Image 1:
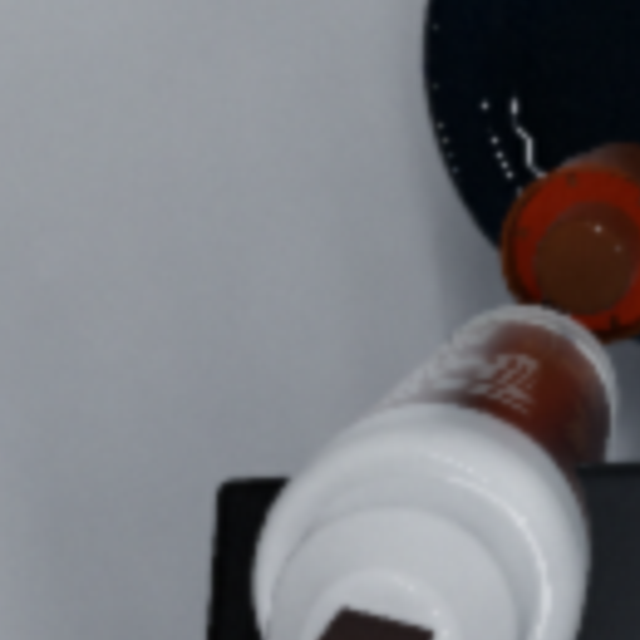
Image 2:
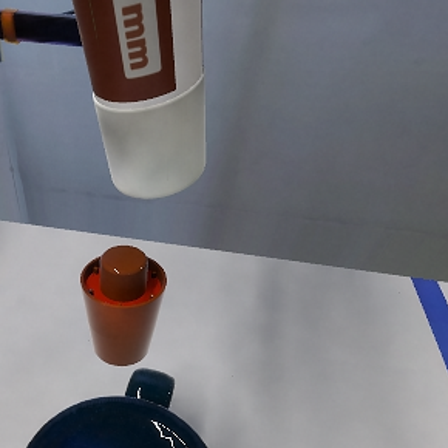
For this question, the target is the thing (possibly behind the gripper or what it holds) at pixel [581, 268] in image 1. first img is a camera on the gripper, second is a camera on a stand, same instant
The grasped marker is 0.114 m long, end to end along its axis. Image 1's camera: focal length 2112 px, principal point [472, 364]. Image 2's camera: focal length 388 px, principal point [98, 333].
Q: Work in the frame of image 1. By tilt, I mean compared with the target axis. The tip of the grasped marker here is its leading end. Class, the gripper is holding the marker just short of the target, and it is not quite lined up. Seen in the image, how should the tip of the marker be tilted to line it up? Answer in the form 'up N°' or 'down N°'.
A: up 12°
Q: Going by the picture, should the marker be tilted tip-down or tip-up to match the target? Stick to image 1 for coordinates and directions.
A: tip-up
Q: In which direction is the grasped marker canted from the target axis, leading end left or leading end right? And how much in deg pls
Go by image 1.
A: Left, 8°
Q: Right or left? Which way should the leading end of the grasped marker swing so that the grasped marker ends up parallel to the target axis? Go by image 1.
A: Right
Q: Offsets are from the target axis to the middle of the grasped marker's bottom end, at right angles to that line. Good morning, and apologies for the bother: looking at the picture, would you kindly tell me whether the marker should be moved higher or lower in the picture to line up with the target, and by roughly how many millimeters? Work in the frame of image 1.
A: Higher, by 9 mm
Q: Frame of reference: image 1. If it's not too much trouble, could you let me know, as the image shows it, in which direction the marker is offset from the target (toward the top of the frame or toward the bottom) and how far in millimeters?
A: Toward the bottom of the frame, 9 mm
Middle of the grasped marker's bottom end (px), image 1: [523, 399]
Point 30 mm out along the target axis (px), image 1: [520, 354]
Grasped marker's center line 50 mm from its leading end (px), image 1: [479, 476]
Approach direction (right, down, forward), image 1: [0.22, -0.29, 0.93]
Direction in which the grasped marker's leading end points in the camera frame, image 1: [0.09, -0.09, 0.99]
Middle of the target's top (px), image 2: [123, 257]
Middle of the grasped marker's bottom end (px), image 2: [157, 169]
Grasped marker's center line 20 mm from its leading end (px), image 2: [143, 50]
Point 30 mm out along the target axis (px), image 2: [129, 96]
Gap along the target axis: 0.015 m
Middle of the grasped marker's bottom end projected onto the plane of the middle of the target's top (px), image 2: [151, 237]
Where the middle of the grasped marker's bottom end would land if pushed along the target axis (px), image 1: [553, 353]
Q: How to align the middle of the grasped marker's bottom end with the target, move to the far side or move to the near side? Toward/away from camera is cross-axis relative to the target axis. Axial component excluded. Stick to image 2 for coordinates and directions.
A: Near side
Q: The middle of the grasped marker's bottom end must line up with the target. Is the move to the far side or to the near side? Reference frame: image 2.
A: Near side
